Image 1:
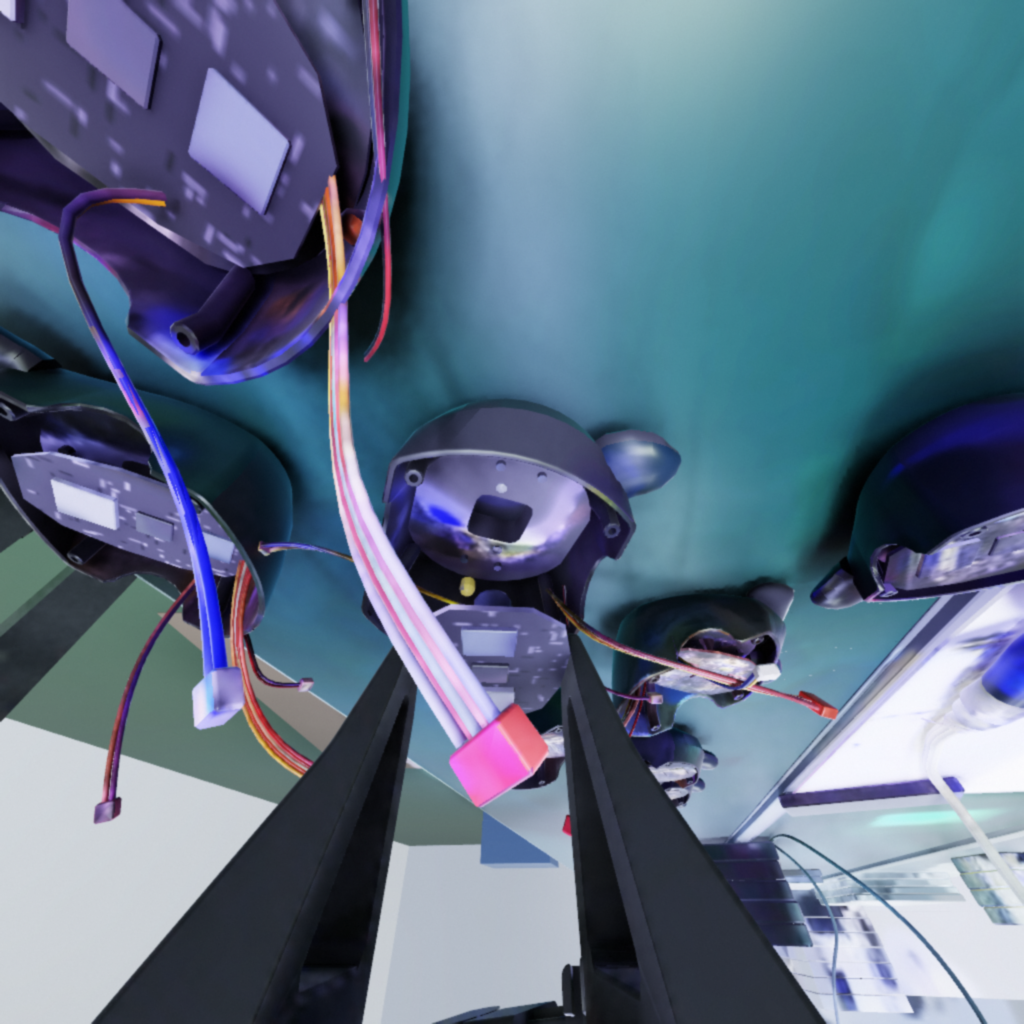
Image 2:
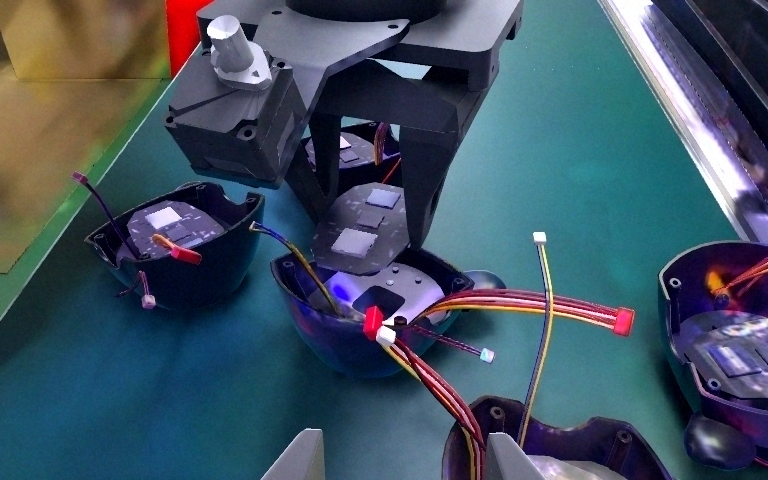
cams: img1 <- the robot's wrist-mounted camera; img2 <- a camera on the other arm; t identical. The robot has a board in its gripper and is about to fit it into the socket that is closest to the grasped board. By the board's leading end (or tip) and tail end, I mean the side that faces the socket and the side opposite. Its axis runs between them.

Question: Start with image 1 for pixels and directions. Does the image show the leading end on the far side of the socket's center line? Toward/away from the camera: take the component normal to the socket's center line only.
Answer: Yes

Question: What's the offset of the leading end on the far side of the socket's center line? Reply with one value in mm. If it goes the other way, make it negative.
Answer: 9.0

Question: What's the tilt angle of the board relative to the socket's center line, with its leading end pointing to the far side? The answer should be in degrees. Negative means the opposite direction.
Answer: -0.4

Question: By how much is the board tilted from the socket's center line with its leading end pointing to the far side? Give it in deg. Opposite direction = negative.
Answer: -0.4
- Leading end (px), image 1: (492, 598)
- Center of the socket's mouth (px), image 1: (499, 520)
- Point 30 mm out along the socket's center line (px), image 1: (495, 588)
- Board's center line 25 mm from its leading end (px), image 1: (489, 675)
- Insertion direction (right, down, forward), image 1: [0.01, -0.67, 0.74]
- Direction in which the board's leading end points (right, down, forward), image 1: [0.00, -0.68, 0.74]
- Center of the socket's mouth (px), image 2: (378, 302)
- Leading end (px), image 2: (368, 269)
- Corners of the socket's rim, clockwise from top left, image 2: (348, 306), (374, 283), (408, 299), (383, 324)
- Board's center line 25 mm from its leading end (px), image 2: (367, 224)
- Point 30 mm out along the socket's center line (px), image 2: (377, 254)
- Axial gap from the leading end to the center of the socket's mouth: 27.7 mm
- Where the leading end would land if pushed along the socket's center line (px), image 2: (370, 314)
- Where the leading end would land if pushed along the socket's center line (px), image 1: (496, 537)

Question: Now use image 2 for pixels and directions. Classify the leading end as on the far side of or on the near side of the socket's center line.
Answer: Near side
